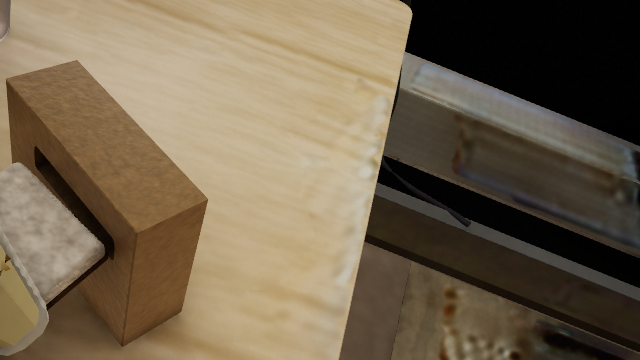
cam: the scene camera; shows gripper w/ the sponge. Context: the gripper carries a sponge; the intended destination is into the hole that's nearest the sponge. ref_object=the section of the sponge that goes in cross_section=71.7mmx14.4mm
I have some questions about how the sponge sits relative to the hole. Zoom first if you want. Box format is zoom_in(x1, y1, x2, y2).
zoom_in(0, 80, 240, 320)
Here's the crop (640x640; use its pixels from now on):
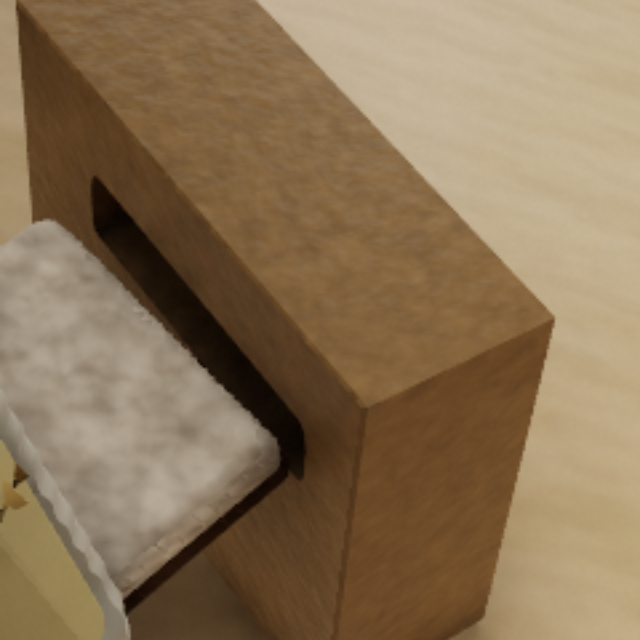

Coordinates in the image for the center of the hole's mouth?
(194, 323)

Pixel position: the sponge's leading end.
(173, 334)

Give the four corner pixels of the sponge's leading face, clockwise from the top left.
(51, 208), (277, 432), (299, 463), (79, 244)

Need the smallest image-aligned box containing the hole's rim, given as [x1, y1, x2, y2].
[90, 168, 308, 486]

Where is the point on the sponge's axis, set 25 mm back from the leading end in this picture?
(58, 424)

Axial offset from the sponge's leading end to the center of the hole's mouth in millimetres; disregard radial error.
4.3 mm

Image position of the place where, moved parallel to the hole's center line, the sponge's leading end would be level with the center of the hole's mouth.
(194, 325)

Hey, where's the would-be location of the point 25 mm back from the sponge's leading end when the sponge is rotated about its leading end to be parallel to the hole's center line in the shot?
(40, 389)

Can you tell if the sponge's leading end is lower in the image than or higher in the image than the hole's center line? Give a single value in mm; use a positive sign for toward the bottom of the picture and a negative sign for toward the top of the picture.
0.3

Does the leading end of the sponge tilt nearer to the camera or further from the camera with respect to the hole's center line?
Nearer

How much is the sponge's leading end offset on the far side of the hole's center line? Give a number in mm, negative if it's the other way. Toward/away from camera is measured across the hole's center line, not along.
-0.1

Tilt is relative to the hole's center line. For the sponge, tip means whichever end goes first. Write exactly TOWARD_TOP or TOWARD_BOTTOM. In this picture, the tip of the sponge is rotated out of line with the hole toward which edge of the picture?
TOWARD_TOP

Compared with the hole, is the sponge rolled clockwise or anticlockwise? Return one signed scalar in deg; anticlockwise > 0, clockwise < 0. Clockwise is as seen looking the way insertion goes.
1

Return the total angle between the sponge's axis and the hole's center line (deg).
22°
